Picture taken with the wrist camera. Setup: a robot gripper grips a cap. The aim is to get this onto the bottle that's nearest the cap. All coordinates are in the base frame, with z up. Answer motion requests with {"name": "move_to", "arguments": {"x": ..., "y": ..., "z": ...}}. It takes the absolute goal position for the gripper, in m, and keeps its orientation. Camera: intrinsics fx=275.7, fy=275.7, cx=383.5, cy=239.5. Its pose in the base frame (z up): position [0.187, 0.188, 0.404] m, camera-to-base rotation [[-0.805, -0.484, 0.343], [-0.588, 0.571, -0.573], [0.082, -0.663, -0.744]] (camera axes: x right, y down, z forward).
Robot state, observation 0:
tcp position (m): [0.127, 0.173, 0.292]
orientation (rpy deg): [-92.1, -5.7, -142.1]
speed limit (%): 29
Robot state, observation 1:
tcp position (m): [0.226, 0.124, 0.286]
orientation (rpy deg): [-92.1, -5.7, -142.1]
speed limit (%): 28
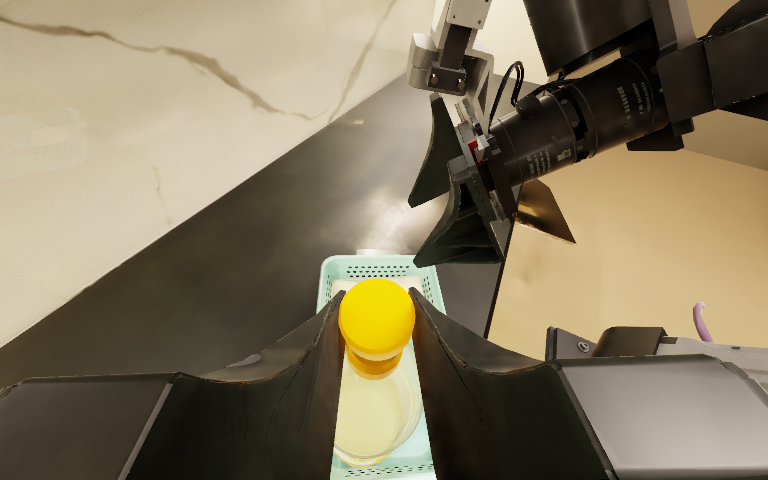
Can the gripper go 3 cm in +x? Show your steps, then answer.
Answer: Now at [0.226, 0.124, 0.286]
Move by [0.030, 0.000, 0.000]
x: 0.226 + 0.030 = 0.256
y: 0.124 + 0.000 = 0.124
z: 0.286 + 0.000 = 0.286
Answer: {"name": "move_to", "arguments": {"x": 0.256, "y": 0.124, "z": 0.286}}
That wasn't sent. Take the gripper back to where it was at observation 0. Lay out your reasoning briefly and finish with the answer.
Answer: Now at [0.226, 0.124, 0.286]
Move by [-0.099, 0.049, 0.006]
x: 0.226 - 0.099 = 0.127
y: 0.124 + 0.049 = 0.173
z: 0.286 + 0.006 = 0.292
Answer: {"name": "move_to", "arguments": {"x": 0.127, "y": 0.173, "z": 0.292}}
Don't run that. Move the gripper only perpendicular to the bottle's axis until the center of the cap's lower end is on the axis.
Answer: {"name": "move_to", "arguments": {"x": 0.226, "y": 0.124, "z": 0.286}}
